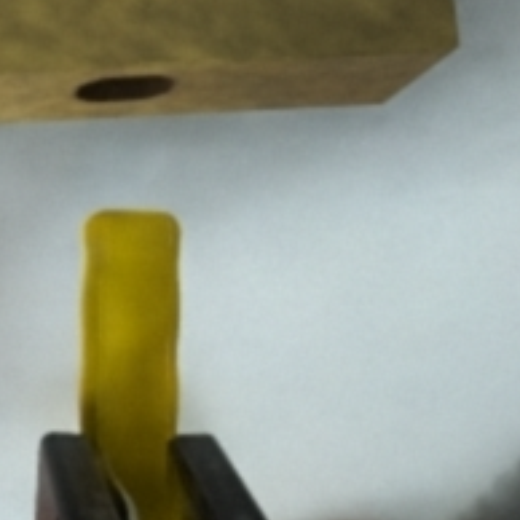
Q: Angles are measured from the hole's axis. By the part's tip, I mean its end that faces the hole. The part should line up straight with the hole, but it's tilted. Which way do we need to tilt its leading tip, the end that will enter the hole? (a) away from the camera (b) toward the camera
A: a
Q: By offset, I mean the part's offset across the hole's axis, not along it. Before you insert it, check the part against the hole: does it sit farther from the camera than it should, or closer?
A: Closer
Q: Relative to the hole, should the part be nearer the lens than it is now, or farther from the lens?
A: Farther
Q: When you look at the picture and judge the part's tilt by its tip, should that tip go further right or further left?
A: The tip should go further left.
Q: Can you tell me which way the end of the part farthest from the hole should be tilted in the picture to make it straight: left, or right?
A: Right
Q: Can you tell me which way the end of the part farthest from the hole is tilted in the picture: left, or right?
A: Left
